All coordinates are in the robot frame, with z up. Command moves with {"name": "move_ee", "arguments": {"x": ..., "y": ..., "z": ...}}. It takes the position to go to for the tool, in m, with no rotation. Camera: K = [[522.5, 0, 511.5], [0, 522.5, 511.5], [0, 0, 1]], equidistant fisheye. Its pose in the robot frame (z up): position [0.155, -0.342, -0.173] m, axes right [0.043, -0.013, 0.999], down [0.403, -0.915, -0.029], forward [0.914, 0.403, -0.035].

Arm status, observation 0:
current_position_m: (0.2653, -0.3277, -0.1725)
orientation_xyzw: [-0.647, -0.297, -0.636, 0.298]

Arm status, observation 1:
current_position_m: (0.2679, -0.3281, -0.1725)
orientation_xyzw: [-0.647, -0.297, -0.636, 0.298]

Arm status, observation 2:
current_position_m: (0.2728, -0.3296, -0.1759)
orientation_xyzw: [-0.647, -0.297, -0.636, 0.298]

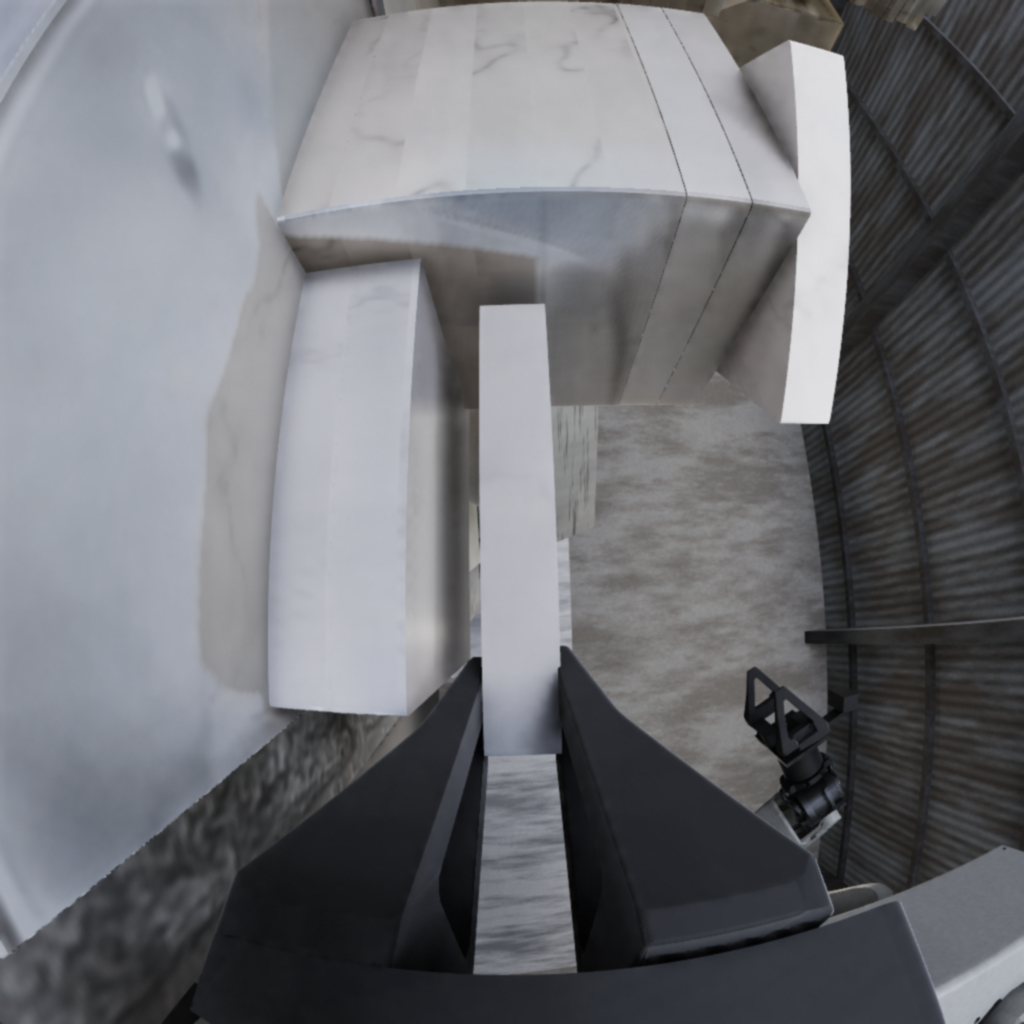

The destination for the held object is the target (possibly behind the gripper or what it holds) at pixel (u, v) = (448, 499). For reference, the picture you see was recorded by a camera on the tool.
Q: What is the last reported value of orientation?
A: [-0.647, -0.297, -0.636, 0.298]
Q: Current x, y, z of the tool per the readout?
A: (0.2728, -0.3296, -0.1759)
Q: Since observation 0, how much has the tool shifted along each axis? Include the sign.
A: (0.0075, -0.0019, -0.0034)
